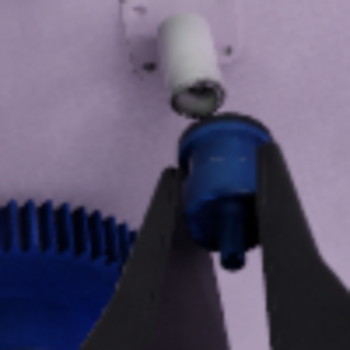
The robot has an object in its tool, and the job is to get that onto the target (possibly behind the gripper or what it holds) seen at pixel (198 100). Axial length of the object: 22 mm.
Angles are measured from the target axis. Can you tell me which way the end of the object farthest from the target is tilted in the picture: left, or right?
Left
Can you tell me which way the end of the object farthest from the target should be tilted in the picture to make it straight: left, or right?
Right
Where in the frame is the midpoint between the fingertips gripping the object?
(236,186)
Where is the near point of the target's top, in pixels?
(193,80)
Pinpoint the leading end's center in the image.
(225,146)
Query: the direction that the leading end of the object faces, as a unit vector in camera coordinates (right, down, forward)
[0.01, -0.58, 0.82]
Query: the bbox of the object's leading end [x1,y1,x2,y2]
[176, 110, 274, 181]
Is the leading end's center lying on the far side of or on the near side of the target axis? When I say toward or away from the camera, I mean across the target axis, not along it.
far side
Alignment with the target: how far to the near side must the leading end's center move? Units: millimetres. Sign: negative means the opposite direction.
3.9
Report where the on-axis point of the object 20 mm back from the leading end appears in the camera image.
(232,252)
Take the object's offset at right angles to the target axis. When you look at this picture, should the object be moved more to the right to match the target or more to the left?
left
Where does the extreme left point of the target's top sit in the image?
(170,106)
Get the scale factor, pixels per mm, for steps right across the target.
6.7
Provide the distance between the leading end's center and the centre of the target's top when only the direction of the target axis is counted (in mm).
6.5 mm
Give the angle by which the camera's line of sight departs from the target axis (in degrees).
47 degrees
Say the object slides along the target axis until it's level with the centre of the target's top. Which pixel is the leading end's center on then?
(217,114)
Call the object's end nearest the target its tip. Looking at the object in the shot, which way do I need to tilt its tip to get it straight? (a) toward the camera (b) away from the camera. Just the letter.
a
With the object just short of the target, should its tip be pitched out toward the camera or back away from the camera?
Out toward the camera
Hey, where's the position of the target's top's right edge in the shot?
(226,93)
